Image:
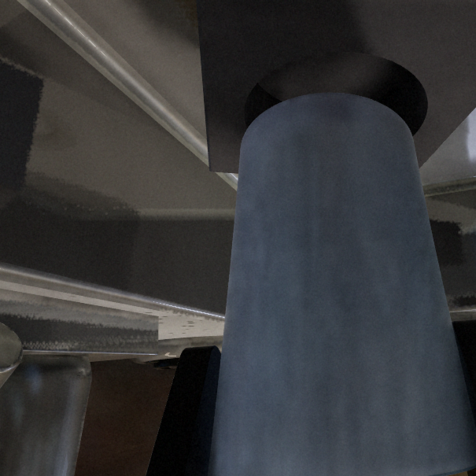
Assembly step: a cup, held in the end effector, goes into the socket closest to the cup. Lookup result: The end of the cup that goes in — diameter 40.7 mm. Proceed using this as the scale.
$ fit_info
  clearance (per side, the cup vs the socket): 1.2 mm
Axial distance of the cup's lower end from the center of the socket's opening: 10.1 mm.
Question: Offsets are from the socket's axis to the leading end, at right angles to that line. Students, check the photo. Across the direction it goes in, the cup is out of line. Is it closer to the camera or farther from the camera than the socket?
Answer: Closer
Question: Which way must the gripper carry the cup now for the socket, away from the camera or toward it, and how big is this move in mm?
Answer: Away from the camera, 2.9 mm.
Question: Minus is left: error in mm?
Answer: -2.6 mm
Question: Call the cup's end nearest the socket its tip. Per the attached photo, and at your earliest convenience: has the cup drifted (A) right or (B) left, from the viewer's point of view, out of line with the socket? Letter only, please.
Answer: B
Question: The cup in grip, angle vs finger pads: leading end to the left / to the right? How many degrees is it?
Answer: Right, 1°
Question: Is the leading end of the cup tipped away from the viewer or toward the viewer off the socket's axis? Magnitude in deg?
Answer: Away, 6°
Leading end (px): (328, 154)
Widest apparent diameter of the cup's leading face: 173 px
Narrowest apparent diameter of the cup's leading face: 108 px
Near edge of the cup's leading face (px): (321, 88)
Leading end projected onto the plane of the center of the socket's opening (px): (325, 114)
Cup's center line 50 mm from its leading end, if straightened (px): (343, 376)
